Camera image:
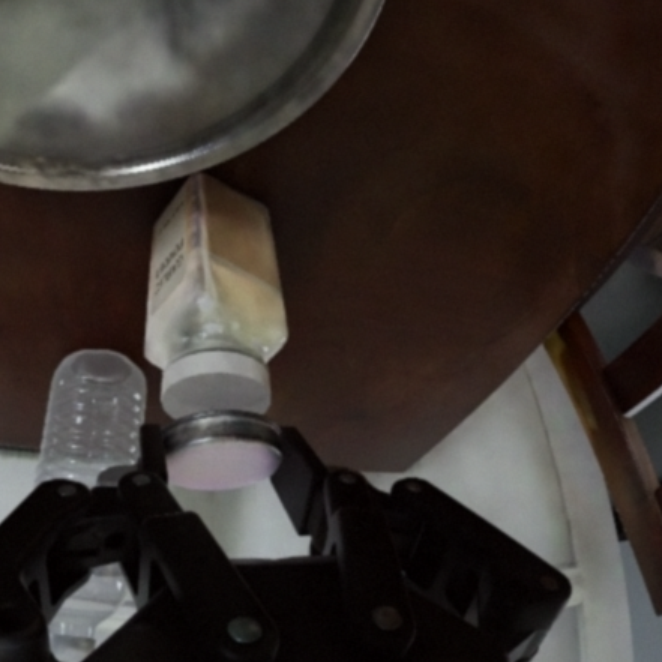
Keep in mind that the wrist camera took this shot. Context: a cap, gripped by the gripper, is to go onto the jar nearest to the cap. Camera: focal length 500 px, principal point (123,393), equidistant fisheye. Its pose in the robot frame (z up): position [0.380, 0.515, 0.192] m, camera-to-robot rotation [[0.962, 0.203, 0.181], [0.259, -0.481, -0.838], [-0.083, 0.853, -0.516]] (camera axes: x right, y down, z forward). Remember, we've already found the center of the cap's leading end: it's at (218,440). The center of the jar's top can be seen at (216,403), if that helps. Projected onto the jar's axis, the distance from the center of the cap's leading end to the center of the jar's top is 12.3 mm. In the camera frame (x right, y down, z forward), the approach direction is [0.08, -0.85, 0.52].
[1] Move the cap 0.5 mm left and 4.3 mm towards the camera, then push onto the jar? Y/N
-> No. Tilt the cap's tail end 3° left, pivoting on its leading end. Then make that move, and push it straight on.
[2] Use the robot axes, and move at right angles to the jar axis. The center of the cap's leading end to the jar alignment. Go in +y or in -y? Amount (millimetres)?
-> 3.7 mm +y
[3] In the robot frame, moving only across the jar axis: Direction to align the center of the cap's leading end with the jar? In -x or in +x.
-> -x
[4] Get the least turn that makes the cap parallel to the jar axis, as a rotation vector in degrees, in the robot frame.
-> [1, -3, 0]
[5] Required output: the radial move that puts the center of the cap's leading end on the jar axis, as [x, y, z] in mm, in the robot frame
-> [-2.3, 3.7, 0.0]
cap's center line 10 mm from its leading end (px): (219,467)
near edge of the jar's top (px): (215,372)
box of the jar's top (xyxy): [161, 372, 271, 428]
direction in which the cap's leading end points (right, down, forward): [0.03, -0.85, 0.52]
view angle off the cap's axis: 64°
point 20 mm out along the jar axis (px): (216,455)
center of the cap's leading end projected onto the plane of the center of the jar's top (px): (217,409)
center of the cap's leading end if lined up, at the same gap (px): (216,434)
